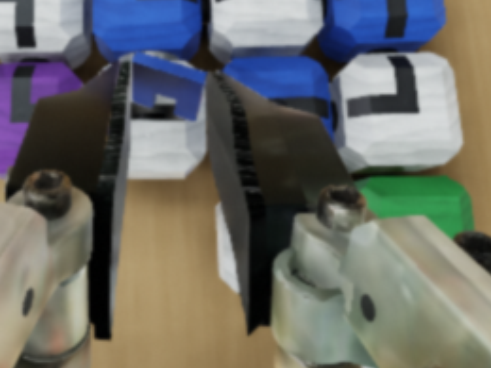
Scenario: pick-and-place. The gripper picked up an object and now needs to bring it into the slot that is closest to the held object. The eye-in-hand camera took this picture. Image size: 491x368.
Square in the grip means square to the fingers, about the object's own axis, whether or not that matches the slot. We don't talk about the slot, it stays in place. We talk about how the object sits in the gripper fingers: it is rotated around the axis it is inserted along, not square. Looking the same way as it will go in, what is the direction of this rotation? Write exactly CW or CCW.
CW
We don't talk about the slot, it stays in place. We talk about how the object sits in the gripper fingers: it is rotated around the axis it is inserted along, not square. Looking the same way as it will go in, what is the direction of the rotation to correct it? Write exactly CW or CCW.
CCW
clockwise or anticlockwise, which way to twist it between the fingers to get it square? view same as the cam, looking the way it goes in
anticlockwise
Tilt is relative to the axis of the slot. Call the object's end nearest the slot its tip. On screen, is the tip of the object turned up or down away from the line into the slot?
down
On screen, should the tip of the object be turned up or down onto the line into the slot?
up
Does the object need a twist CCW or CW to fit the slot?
It needs a 19° twist CCW.
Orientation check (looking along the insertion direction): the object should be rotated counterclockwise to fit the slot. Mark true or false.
True
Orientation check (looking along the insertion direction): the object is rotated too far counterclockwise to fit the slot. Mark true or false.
False
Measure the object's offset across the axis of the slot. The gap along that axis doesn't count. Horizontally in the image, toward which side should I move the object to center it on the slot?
The left.
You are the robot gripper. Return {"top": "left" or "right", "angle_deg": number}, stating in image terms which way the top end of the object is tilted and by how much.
{"top": "right", "angle_deg": 3}
